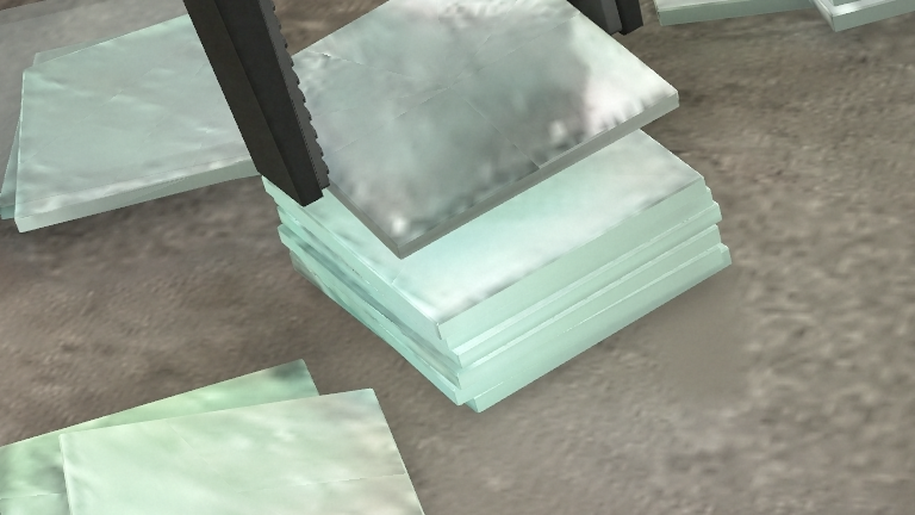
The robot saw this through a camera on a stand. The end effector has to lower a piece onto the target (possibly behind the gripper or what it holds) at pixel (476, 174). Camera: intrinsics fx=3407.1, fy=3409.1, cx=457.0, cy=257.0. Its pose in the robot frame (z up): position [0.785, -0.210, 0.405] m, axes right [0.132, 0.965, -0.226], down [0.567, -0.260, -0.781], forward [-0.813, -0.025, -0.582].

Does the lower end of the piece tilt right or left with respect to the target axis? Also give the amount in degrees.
Left, 2°

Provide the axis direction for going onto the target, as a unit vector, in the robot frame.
[0.00, 0.00, -1.00]

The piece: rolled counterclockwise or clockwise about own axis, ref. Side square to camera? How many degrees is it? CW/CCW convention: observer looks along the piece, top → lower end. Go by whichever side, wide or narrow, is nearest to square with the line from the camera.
Counterclockwise, 24°

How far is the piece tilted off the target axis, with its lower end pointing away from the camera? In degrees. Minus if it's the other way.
+4

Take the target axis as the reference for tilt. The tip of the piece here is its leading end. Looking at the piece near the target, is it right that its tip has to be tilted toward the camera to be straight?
Yes

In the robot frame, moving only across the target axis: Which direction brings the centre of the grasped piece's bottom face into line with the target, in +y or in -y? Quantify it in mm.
+y, 1 mm

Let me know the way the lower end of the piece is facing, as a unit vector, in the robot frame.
[-0.07, -0.04, -1.00]

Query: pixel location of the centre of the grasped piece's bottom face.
(452, 100)

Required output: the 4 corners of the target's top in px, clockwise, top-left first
(260, 174), (517, 37), (705, 173), (431, 326)

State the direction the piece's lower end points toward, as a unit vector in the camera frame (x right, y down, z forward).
[0.17, 0.75, 0.64]

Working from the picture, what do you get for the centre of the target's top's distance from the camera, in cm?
67.3 cm

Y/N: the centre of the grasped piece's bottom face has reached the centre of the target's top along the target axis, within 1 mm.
No

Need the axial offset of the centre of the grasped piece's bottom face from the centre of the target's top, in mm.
18 mm

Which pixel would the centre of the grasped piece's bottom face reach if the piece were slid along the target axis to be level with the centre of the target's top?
(473, 175)
